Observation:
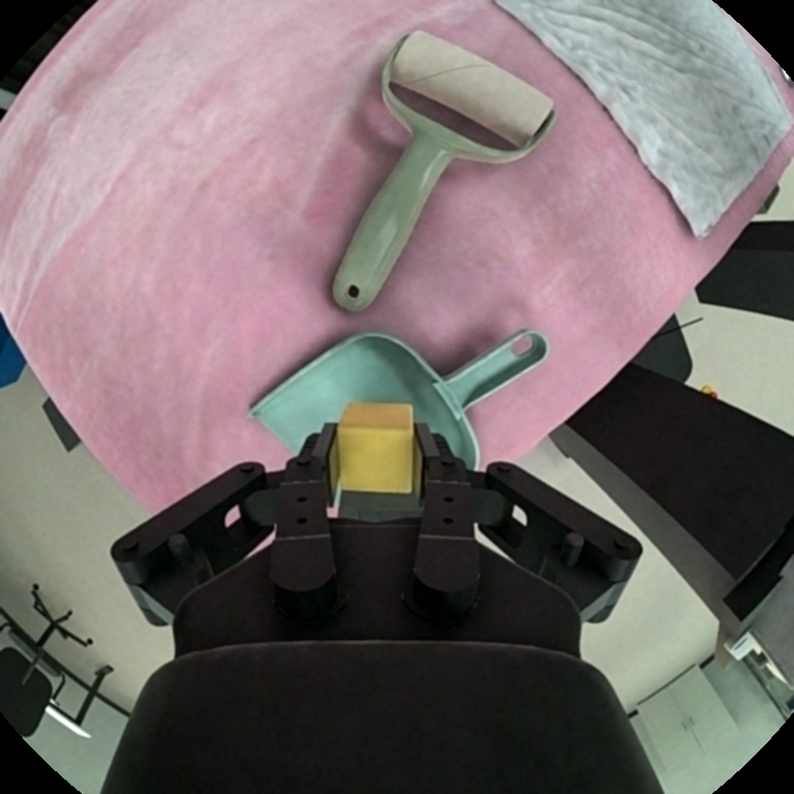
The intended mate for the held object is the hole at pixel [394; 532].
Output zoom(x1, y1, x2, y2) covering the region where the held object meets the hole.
zoom(280, 370, 490, 580)
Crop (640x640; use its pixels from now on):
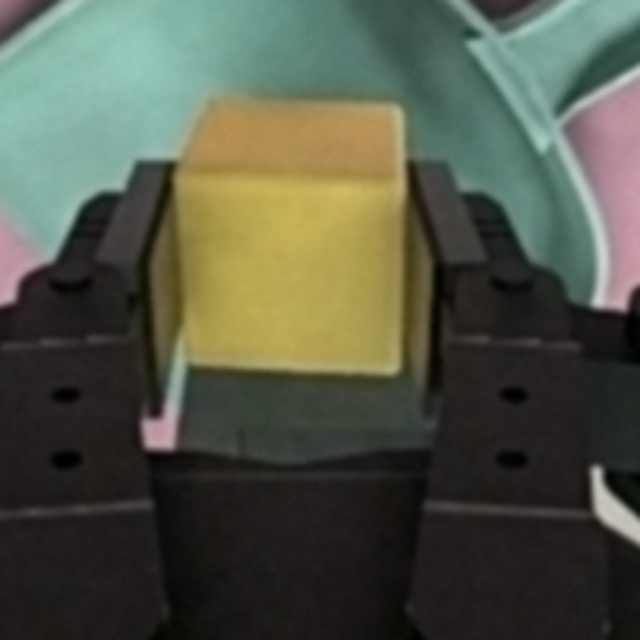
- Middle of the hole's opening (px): (347, 496)
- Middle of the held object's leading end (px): (299, 318)
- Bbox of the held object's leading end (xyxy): [182, 267, 401, 379]
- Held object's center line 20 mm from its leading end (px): (298, 204)
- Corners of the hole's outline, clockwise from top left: (237, 428), (445, 425), (477, 571), (227, 576)
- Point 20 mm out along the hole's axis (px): (350, 389)
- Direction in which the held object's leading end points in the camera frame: [-0.02, 0.95, 0.30]
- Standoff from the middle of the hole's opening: 19 mm
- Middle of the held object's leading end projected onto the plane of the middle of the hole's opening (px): (299, 416)

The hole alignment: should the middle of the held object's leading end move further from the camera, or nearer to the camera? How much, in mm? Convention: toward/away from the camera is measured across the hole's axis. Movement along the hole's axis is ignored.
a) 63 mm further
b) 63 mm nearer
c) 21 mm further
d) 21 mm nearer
d

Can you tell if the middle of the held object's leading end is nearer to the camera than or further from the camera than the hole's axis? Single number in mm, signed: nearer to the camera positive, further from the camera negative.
-21

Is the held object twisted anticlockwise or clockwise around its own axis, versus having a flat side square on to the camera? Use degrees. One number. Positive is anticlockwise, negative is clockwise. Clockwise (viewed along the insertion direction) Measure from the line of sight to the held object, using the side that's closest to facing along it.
-4.5

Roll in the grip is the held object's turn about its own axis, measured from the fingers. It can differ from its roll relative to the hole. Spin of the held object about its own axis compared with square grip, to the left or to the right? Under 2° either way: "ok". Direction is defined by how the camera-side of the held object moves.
Left

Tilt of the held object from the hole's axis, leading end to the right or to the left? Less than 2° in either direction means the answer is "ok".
ok

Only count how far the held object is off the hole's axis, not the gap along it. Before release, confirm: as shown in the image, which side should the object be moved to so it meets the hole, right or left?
Right

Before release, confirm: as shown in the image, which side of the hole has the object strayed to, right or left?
Left

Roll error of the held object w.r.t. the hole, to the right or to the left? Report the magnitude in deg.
4.7° left

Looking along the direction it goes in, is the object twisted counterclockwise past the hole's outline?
No.
